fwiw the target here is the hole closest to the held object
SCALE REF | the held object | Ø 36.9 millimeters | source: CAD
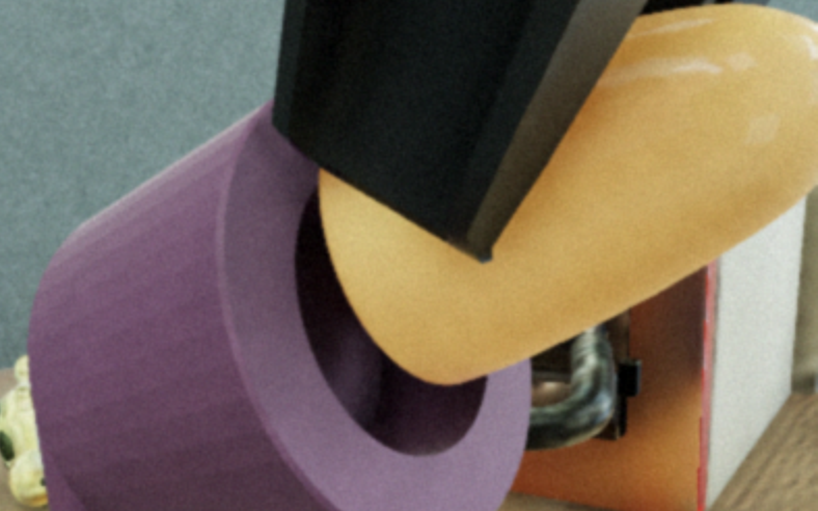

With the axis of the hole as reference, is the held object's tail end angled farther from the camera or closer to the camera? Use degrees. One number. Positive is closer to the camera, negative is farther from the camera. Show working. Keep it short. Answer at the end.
If it were straight, the held object would be seen about 58° from end-on
It's seen about 59° from end-on
Its tail end leans 59 - 58 = 1° farther from the camera, so its leading end points closer to the camera
Answer: -1
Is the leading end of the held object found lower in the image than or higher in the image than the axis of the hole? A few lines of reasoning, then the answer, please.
Leading end at (406, 244), hole at (401, 307)
Gap along the axis ≈ 1.8 mm
Pushed straight in, it lands at (395, 248)
Its miss has a component of 56.9 px up in the image
Scale that way ≈ 7.95 px/mm
Offset = 56.9 / 7.95 = 7.2 mm
Answer: higher
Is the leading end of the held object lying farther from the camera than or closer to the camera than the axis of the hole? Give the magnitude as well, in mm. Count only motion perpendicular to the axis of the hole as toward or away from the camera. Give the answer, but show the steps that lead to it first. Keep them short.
Leading end at (406, 244), hole at (401, 307)
Gap along the axis ≈ 1.8 mm
Pushed straight in, it lands at (395, 248)
Its miss has a component of 13.7 px farther from the camera
Scale that way ≈ 4.59 px/mm
Offset = 13.7 / 4.59 = 3.0 mm
Answer: farther, 3.0 mm
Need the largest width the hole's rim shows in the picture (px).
302 px
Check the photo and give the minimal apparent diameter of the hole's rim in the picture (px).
177 px
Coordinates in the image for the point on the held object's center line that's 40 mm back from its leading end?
(786, 95)
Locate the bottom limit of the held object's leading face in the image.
(454, 380)
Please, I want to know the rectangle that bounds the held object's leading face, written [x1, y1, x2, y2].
[309, 107, 486, 384]
